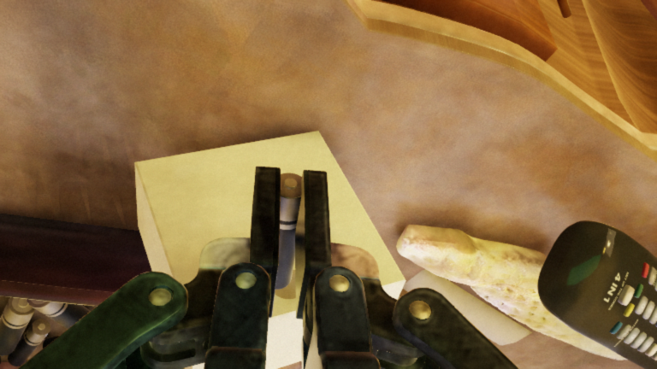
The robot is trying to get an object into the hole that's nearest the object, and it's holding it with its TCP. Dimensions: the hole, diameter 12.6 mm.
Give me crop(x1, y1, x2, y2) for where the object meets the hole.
crop(210, 170, 390, 350)
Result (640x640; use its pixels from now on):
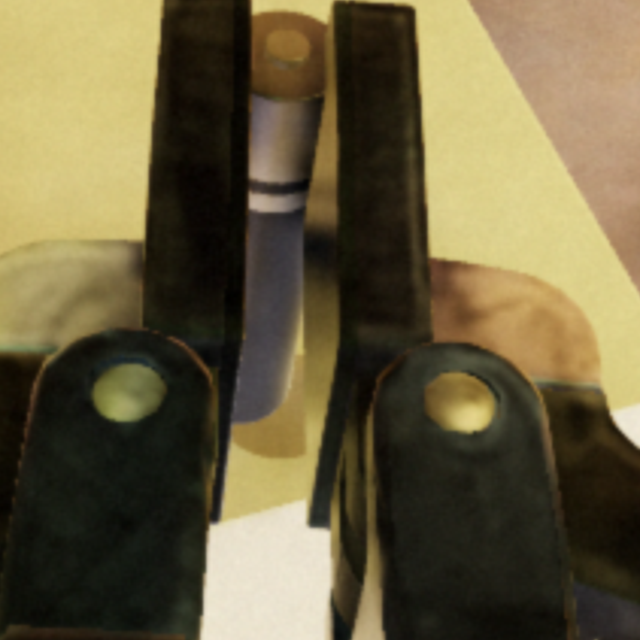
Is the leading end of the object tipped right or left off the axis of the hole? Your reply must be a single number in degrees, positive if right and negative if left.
+2
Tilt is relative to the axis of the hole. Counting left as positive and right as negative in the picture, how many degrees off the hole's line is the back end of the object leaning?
2°
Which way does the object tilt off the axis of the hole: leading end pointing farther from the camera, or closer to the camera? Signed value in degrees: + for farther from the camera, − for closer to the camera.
-2
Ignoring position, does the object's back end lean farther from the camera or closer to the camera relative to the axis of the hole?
Farther
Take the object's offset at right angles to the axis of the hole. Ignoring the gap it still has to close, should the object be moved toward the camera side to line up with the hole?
No
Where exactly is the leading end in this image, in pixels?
(234, 382)
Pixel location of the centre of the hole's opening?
(276, 402)
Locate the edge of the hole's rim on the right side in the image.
(340, 416)
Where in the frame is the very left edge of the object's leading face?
(180, 372)
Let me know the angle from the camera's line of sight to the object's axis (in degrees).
37
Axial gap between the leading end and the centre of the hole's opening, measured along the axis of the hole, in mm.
7.8 mm
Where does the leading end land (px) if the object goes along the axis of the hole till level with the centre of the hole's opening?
(225, 429)
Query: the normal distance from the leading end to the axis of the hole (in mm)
6.0
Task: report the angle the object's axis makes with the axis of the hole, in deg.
2
